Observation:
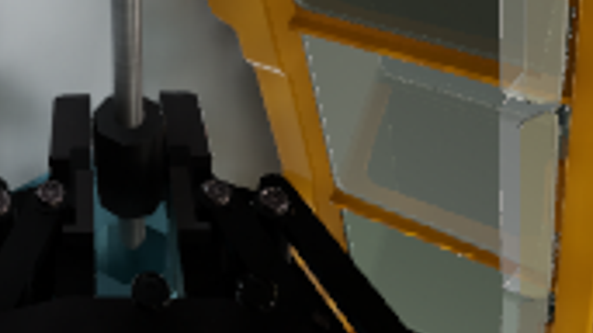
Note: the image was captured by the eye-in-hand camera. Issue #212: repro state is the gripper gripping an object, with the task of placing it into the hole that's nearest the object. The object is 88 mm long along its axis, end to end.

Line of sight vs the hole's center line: 49°
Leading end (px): [131, 243]

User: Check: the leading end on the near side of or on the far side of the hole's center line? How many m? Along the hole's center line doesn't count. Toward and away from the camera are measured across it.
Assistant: 0.000 m
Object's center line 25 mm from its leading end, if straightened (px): [130, 140]
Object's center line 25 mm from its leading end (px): [129, 154]
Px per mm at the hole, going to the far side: 3.4
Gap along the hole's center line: 0.002 m
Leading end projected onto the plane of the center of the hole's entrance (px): [131, 251]

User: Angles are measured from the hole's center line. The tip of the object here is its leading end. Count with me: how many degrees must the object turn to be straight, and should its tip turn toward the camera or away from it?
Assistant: 10 degrees, toward the camera.

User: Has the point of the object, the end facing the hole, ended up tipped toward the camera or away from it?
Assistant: Away from it
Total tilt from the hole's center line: 10°
